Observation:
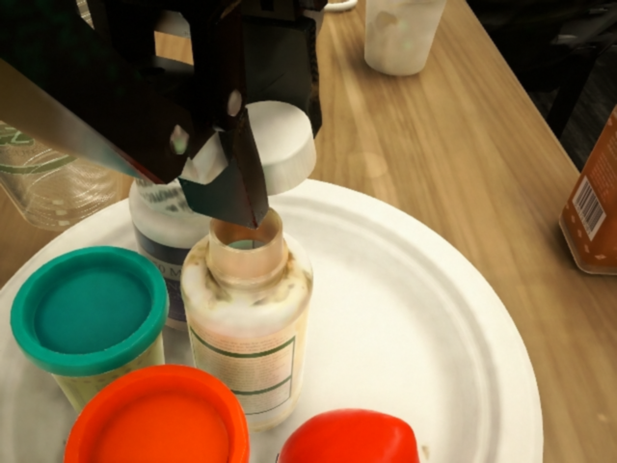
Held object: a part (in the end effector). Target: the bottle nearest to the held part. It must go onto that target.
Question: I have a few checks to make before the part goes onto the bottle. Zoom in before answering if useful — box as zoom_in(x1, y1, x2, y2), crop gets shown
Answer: zoom_in(170, 90, 350, 270)
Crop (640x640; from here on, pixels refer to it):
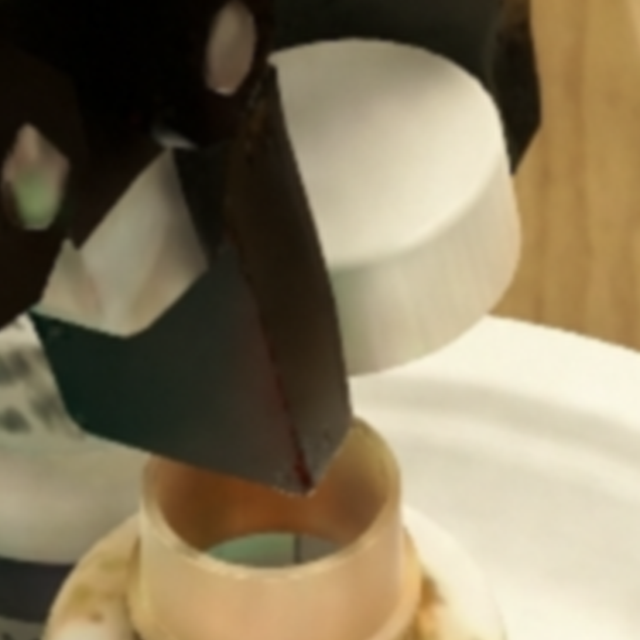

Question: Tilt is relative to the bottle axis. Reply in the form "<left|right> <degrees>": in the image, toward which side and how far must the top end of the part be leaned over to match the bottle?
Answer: right 10

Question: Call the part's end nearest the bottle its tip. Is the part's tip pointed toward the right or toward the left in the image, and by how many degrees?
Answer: Toward the right, 10°

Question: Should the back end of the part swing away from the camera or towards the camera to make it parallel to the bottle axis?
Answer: Away

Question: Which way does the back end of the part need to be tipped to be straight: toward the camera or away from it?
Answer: The back end needs to be tipped away from the camera.

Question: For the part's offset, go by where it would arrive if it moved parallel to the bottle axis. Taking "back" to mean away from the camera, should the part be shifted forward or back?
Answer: forward

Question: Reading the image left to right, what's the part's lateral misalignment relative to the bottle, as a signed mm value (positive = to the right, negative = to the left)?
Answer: +6.4 mm

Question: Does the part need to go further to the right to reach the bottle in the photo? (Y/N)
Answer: N

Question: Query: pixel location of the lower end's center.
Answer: [350, 256]

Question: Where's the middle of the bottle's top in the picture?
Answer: [271, 480]

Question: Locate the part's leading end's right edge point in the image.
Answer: [521, 236]

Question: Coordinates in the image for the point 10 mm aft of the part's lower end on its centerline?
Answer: [329, 159]

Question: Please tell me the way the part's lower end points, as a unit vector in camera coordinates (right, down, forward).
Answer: [0.11, 0.64, 0.76]

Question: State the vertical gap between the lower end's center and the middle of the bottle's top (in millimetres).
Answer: 17.5

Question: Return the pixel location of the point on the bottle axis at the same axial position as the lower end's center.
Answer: [267, 317]

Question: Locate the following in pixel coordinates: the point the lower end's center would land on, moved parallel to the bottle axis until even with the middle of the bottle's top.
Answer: [347, 418]

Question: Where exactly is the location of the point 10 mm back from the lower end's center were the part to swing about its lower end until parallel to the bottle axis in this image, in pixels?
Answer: [351, 152]
